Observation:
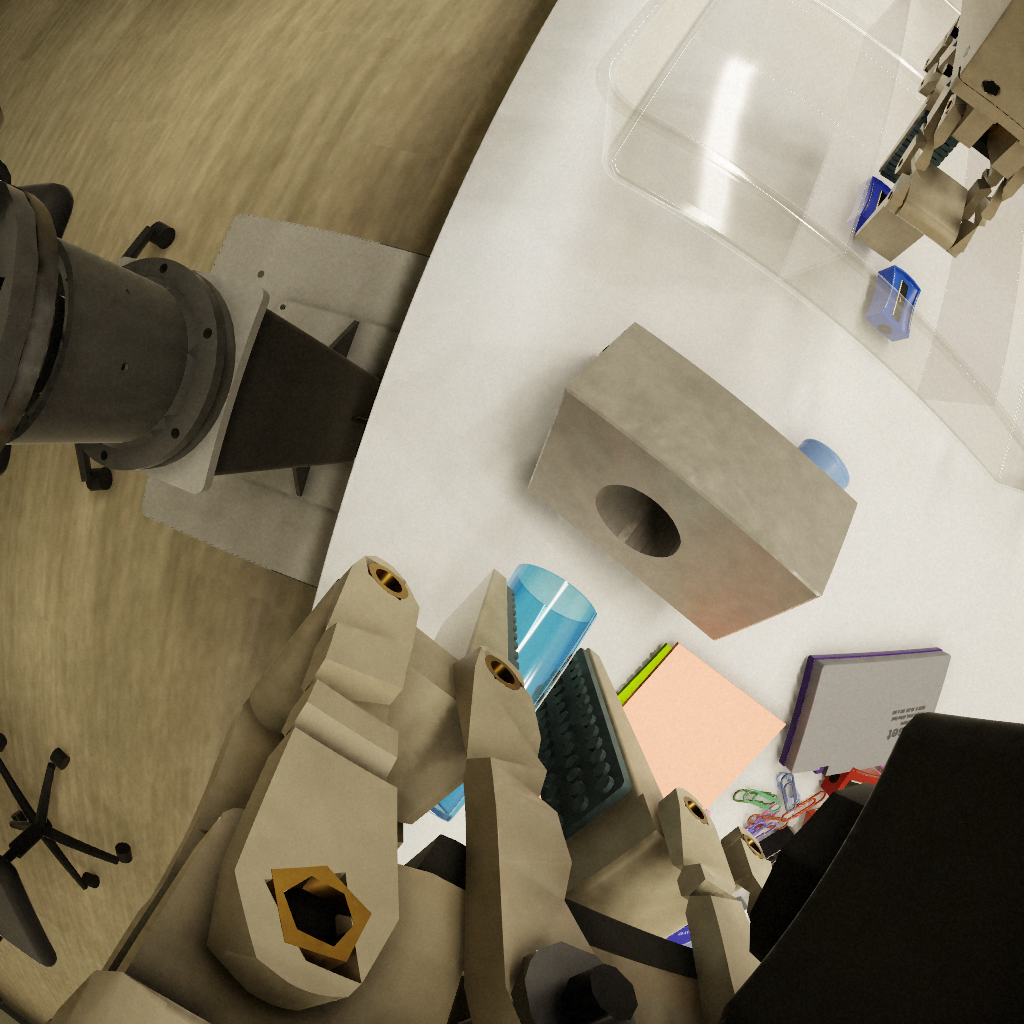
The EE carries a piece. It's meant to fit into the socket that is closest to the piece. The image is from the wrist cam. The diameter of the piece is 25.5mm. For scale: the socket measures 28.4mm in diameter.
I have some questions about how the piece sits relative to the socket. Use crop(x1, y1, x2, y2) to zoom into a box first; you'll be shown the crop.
crop(480, 400, 730, 650)
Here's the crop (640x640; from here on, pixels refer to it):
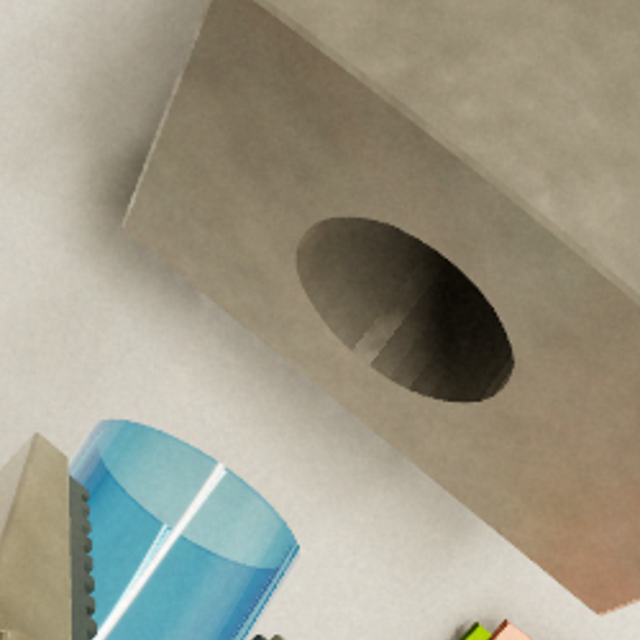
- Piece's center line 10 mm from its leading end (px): (139, 576)
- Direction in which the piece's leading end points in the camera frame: [0.56, -0.72, 0.41]
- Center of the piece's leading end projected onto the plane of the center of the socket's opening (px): (362, 287)
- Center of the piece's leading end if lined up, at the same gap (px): (234, 529)
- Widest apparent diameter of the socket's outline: 252 px
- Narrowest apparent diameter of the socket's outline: 132 px
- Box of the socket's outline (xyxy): [295, 216, 512, 402]
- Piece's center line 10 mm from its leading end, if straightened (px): (132, 571)
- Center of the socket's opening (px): (401, 313)
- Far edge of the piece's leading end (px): (169, 530)
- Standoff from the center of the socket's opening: 32.4 mm
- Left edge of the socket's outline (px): (301, 235)
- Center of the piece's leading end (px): (192, 499)

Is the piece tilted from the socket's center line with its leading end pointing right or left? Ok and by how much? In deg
5.0° left
